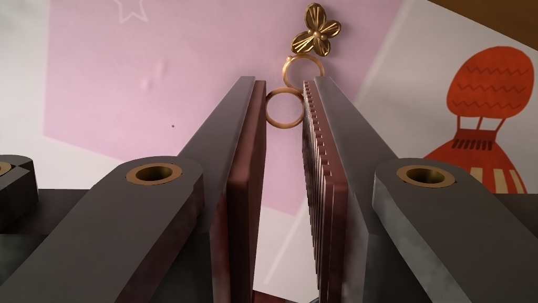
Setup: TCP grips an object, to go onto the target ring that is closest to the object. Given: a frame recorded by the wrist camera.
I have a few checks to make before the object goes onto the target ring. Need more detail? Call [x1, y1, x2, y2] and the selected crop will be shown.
[230, 30, 340, 140]
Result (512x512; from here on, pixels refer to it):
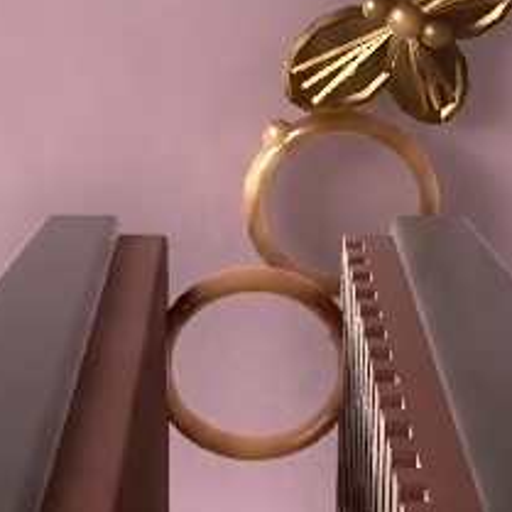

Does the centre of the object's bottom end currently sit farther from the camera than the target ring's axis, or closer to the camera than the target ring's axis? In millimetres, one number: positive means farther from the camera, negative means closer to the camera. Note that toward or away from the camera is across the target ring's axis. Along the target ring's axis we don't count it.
5.3

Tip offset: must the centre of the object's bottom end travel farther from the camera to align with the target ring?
No

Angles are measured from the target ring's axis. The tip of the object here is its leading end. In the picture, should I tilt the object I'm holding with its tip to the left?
No

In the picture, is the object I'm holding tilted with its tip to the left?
Yes

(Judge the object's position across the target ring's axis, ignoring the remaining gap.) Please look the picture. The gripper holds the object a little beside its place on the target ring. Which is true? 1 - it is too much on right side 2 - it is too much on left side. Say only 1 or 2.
2

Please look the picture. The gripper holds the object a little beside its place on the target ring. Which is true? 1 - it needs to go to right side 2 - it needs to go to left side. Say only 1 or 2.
1

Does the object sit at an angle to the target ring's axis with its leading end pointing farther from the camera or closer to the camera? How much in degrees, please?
Farther, 1°
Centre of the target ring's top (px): (335, 209)
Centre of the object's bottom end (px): (259, 355)
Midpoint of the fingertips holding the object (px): (253, 410)
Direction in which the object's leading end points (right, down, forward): [0.02, -0.52, 0.85]
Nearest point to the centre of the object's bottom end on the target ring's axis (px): (331, 281)
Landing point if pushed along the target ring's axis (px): (268, 279)
